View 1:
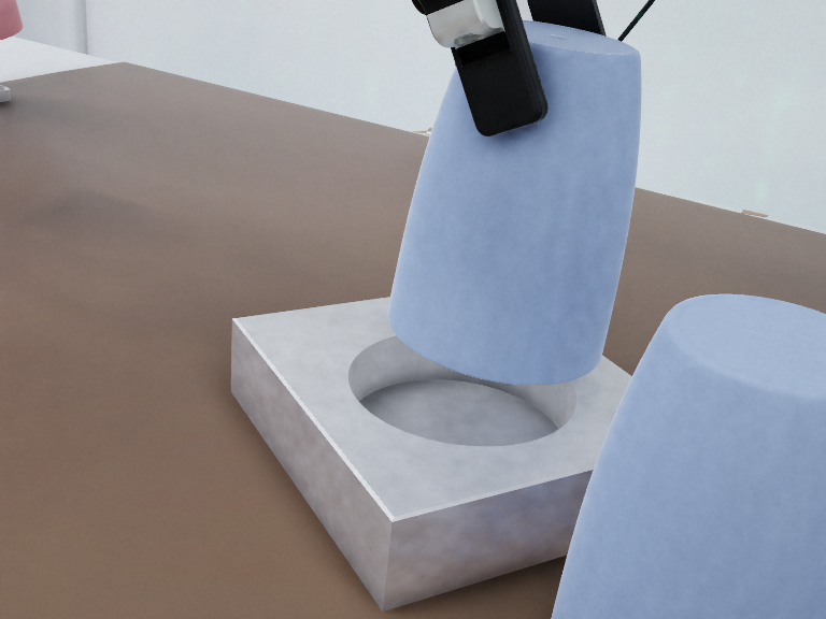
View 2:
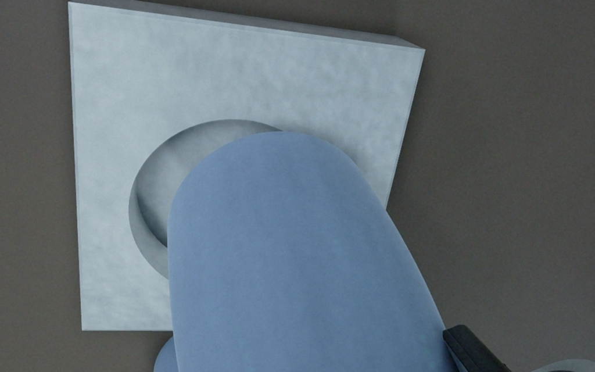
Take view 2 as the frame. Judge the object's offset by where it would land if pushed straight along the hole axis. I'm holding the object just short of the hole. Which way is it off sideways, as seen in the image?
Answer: Right.

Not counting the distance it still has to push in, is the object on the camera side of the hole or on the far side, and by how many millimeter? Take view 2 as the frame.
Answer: On the camera side, 1.1 mm.

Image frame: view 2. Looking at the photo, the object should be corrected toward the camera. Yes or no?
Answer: No

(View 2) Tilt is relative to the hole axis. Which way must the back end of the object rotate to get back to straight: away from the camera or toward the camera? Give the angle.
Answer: Toward the camera, 2°

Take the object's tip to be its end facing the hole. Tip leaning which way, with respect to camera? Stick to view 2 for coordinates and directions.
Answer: Toward the camera.

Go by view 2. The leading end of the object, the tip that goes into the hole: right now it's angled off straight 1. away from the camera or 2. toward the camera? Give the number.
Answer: 2

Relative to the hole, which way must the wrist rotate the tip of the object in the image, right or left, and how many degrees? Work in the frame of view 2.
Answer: Right, 3 degrees

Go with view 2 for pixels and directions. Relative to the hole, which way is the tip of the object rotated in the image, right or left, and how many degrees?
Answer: Left, 3 degrees

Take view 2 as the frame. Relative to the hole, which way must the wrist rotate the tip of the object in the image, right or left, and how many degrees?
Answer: Right, 3 degrees
